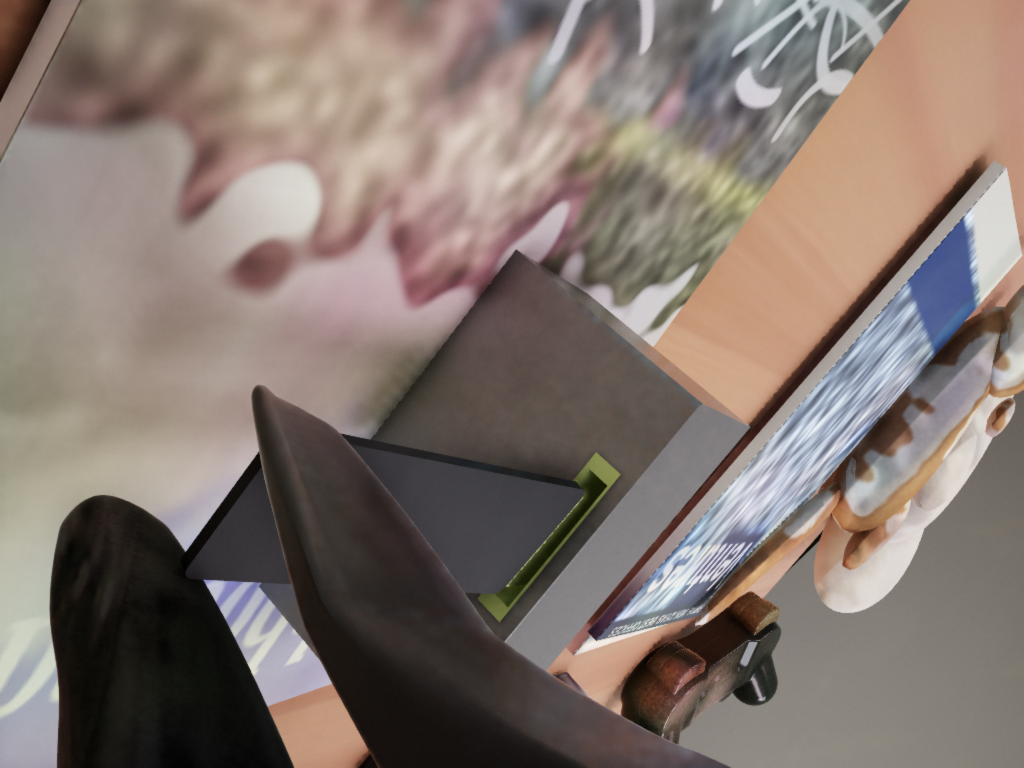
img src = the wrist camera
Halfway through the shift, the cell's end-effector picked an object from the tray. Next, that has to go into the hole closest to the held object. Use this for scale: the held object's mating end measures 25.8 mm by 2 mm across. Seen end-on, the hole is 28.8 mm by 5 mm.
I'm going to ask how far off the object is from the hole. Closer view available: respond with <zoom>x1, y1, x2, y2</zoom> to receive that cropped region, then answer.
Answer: <zoom>120, 178, 710, 768</zoom>
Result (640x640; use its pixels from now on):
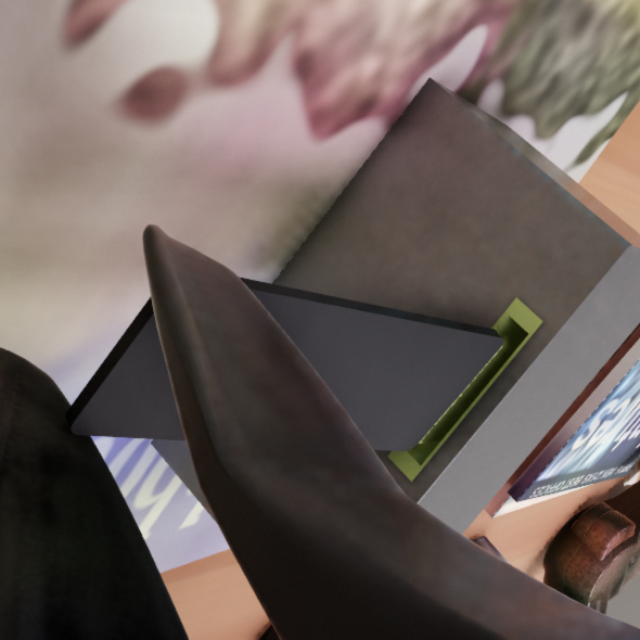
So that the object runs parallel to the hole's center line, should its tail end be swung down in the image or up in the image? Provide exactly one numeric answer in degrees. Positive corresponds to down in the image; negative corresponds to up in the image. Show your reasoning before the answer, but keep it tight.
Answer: Leading end at (456, 391)
50 mm back along its center line: (226, 364)
If it were straight, that would be at (297, 390)
The difference has a component of 26.1 px up in the image
At about 8.06 px/mm, that's 26.1 / 8.06 = 3.2 mm
Its tail end leans asin(3.2 / 50) = 4° that way, so its leading end points down in the image
Answer: 4
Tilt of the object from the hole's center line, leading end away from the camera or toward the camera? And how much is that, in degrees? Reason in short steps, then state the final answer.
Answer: Leading end at (456, 391)
50 mm back along its center line: (226, 364)
If it were straight, that would be at (297, 390)
The difference has a component of 77.4 px away from the camera
At about 6.78 px/mm, that's 77.4 / 6.78 = 11.4 mm
Its tail end leans asin(11.4 / 50) = 13° that way, so its leading end points toward the camera
Answer: toward, 13 deg
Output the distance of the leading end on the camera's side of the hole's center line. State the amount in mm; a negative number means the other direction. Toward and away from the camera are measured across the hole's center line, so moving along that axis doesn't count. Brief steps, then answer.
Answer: Leading end at (456, 391), hole at (463, 390)
Gap along the axis ≈ 2.7 mm
Pushed straight in, it lands at (462, 391)
Its miss has a component of 0.8 px away from the camera
Scale that way ≈ 5.6 px/mm
Offset = 0.8 / 5.6 = 0.1 mm
Answer: -0.1
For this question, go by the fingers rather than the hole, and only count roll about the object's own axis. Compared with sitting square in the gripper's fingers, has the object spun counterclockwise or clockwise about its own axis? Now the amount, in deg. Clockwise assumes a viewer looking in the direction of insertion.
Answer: counterclockwise, 1 deg
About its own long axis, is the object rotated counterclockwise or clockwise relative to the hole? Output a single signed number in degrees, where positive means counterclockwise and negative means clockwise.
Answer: -4
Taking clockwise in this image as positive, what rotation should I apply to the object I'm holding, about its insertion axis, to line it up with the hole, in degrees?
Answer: -4°
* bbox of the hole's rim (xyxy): [400, 313, 528, 465]
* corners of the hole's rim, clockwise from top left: (507, 313), (528, 333), (420, 465), (400, 444)
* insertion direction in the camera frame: [0.42, 0.14, 0.90]
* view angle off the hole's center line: 23 deg
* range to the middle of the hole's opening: 18.6 cm
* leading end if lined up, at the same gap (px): (457, 390)
